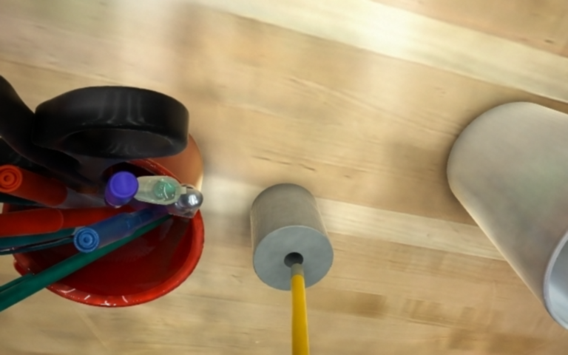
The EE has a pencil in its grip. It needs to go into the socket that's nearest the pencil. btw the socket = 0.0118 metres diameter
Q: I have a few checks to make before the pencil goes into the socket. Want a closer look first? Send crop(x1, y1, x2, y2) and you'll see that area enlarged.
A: crop(250, 230, 350, 330)
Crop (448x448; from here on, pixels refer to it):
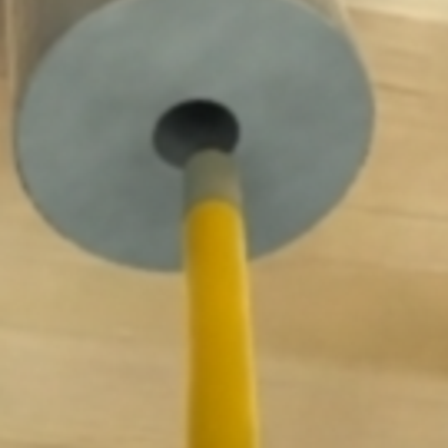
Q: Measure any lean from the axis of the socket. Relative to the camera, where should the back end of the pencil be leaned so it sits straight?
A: Away from the camera
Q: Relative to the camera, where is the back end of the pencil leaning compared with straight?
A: Toward the camera
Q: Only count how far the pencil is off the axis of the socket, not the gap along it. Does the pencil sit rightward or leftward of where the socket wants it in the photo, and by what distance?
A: Rightward, 1.1 mm
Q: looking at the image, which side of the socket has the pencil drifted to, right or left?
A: right
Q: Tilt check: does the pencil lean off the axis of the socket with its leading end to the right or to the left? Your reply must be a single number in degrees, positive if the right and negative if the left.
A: +4
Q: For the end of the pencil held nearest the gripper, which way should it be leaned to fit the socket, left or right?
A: right
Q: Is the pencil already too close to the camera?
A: Yes
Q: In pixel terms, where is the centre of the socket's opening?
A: [196, 135]
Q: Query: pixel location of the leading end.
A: [210, 167]
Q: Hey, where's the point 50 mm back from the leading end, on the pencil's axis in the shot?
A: [220, 402]
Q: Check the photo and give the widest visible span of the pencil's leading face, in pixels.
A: 48 px
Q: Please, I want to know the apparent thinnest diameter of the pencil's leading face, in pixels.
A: 43 px
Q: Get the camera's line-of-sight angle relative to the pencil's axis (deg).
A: 28°
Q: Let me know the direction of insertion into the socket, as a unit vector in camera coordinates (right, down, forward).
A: [-0.10, -0.45, 0.89]
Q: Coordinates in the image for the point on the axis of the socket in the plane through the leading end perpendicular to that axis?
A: [207, 191]
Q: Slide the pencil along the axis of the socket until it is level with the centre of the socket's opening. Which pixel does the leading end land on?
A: [199, 112]
